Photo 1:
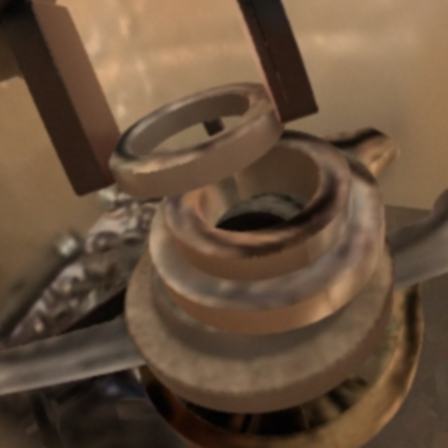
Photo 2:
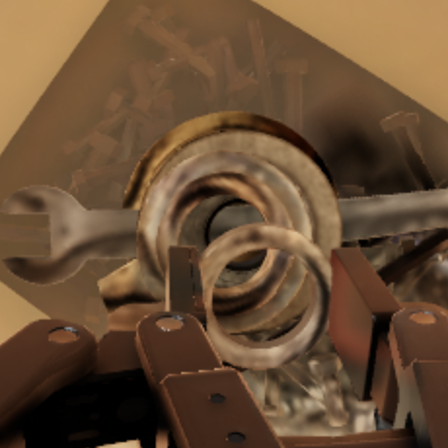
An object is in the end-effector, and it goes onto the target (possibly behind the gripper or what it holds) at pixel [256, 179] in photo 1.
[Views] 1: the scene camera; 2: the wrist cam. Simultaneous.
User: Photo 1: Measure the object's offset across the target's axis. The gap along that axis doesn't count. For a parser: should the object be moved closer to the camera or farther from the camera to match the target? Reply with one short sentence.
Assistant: It should be moved closer to the camera.

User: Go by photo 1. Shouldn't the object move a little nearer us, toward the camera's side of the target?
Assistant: Yes

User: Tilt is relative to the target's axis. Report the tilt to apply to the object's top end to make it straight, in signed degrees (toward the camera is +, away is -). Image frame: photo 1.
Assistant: +8°

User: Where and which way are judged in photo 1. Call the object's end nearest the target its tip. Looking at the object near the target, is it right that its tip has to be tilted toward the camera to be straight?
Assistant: No

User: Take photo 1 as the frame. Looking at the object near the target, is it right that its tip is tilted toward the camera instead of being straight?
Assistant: Yes

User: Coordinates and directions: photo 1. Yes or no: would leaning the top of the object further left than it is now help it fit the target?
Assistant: no

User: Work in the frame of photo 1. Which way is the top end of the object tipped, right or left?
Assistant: It's tipped left.

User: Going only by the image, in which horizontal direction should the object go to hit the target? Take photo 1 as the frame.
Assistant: Rightward

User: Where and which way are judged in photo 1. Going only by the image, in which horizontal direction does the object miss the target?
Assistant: Leftward
